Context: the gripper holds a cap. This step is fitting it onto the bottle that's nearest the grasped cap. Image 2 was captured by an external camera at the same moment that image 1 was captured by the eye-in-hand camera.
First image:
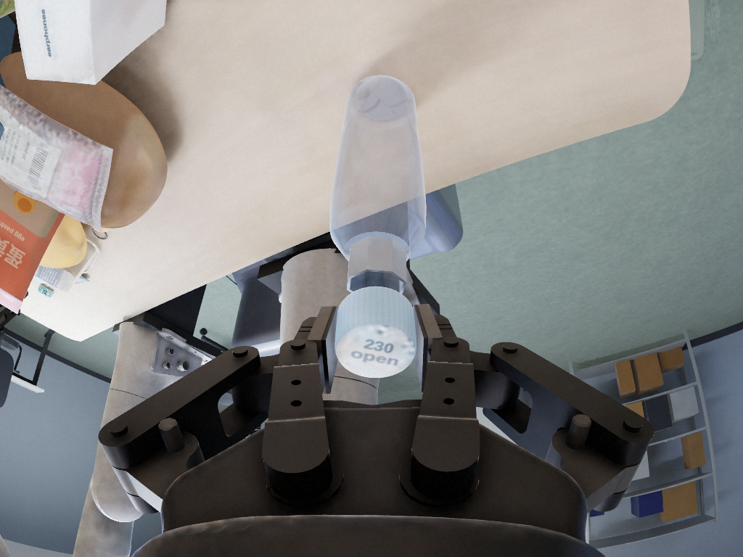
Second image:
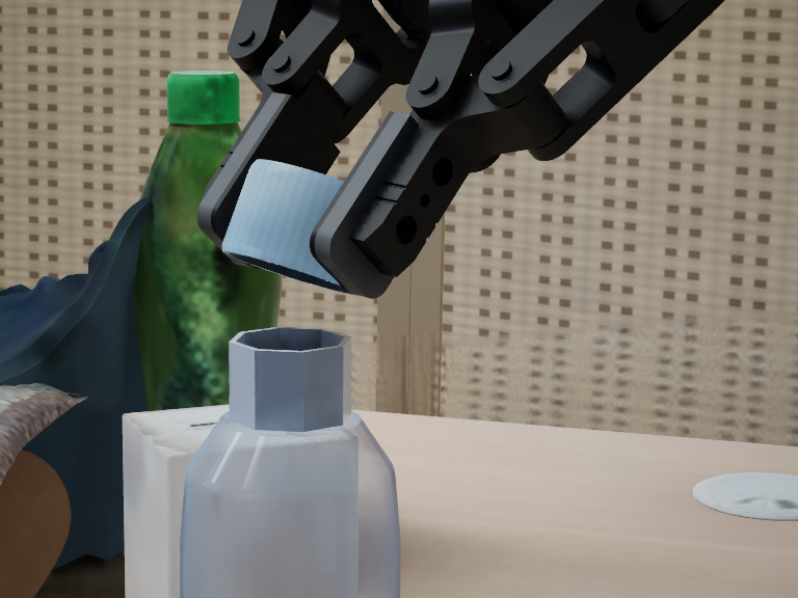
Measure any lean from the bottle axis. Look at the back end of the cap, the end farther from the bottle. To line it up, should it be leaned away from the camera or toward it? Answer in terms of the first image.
Away
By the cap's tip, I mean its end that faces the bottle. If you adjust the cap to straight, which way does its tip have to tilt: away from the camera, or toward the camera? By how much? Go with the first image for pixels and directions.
Toward the camera, 22 degrees
